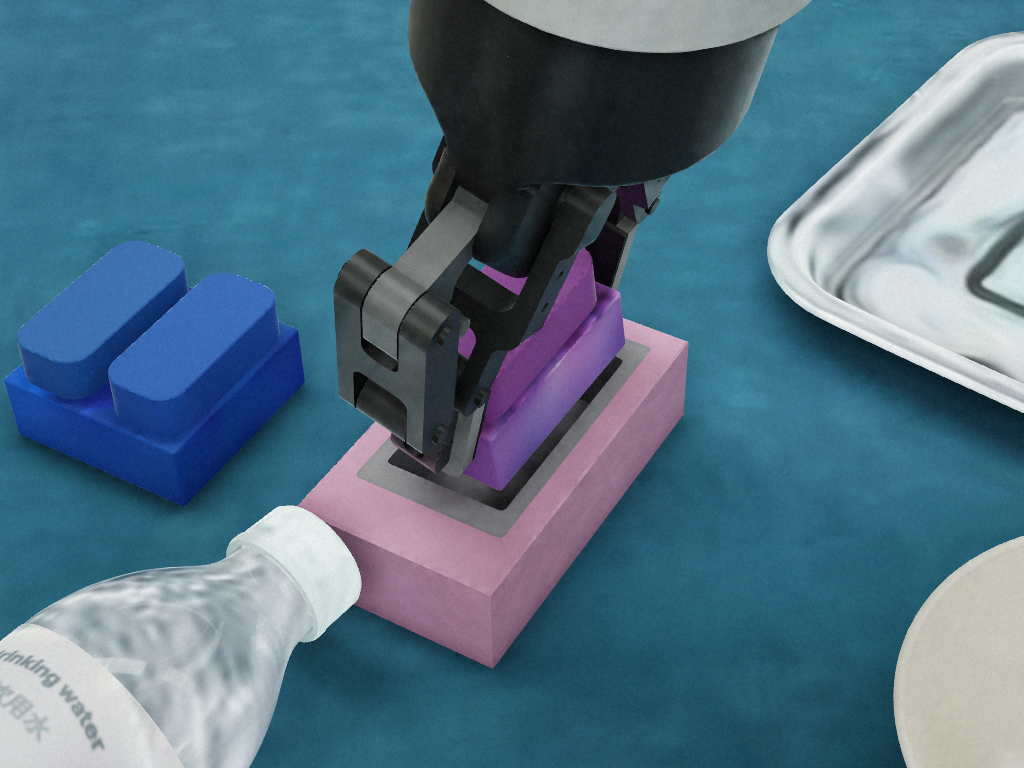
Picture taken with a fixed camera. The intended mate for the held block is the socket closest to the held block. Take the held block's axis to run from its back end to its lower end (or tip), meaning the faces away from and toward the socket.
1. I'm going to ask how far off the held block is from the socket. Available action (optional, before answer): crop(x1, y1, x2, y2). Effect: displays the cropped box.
crop(290, 210, 740, 660)
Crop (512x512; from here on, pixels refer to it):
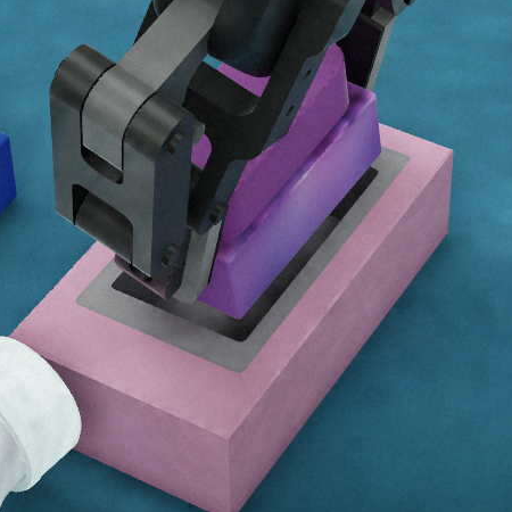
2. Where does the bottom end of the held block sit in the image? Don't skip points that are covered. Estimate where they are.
(261, 211)
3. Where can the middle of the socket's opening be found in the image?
(249, 227)
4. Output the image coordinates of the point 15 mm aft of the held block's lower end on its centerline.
(255, 168)
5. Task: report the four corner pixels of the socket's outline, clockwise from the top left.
(255, 123), (381, 171), (242, 343), (109, 287)
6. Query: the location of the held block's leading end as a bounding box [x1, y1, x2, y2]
[134, 110, 385, 322]
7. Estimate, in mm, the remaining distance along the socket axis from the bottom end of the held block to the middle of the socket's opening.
4.8 mm
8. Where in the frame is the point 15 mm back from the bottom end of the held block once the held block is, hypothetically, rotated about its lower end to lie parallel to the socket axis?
(261, 165)
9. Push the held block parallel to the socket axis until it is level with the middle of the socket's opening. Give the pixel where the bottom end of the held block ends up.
(262, 226)
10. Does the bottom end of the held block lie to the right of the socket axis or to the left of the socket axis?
right
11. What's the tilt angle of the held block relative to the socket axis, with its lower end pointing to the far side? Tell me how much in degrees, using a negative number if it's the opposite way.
4
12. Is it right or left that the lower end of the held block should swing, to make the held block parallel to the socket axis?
left
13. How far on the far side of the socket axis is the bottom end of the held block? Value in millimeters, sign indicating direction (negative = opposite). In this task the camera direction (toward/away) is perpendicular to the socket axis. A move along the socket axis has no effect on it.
0.4
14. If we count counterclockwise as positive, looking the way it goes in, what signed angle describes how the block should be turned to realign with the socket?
5°
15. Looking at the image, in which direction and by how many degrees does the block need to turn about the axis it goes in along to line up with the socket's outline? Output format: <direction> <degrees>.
counterclockwise 5
